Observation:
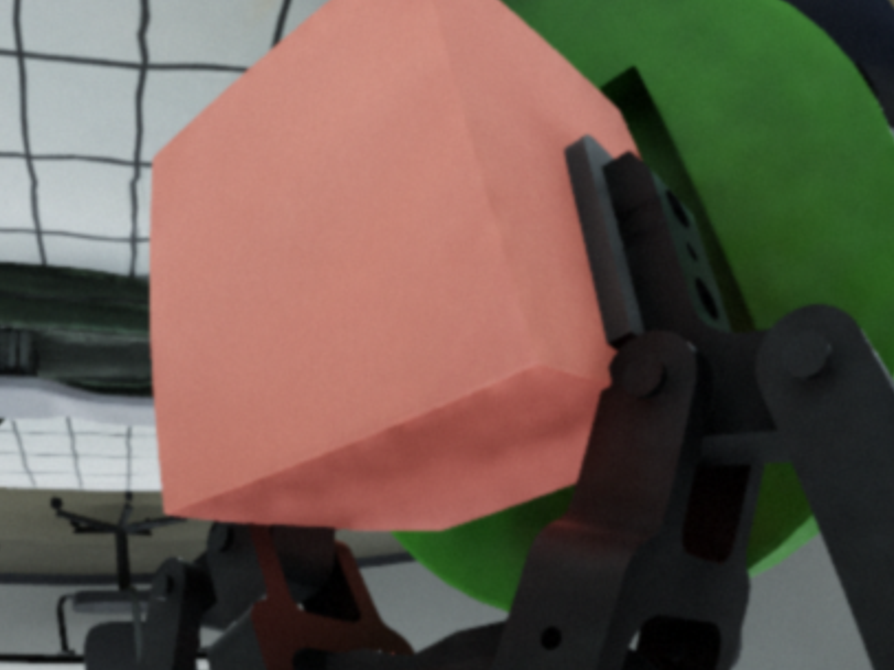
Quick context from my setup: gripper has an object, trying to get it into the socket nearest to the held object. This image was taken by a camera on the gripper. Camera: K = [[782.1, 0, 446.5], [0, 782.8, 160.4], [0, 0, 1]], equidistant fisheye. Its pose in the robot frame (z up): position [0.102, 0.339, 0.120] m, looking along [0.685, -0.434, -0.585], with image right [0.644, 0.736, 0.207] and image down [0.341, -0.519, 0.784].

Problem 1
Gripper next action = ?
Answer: Shift the object 12.8 mm toward the top of the picture and 9.4 mm to the far side. Then guide it straight in.

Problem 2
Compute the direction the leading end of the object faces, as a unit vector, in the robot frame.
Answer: [1.00, -0.03, -0.01]

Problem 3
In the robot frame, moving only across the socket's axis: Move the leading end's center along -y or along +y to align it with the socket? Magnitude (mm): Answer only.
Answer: +y, 2.3 mm

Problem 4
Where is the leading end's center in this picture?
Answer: (535, 322)

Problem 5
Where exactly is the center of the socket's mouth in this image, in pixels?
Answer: (559, 268)

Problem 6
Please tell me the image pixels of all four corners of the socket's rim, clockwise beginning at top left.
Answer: (414, 212), (635, 61), (762, 343), (474, 475)

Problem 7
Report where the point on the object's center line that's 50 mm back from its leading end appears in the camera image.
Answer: (365, 260)

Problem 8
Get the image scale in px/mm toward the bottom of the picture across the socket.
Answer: 4.4

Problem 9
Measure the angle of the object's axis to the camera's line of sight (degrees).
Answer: 35°

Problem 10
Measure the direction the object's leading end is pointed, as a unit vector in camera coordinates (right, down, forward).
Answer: [0.62, 0.35, 0.70]

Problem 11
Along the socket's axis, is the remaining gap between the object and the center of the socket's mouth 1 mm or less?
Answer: No

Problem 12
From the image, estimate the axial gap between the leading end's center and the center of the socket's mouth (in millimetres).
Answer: 13.7 mm

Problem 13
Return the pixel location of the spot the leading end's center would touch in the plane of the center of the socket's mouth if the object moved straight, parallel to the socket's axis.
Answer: (570, 334)
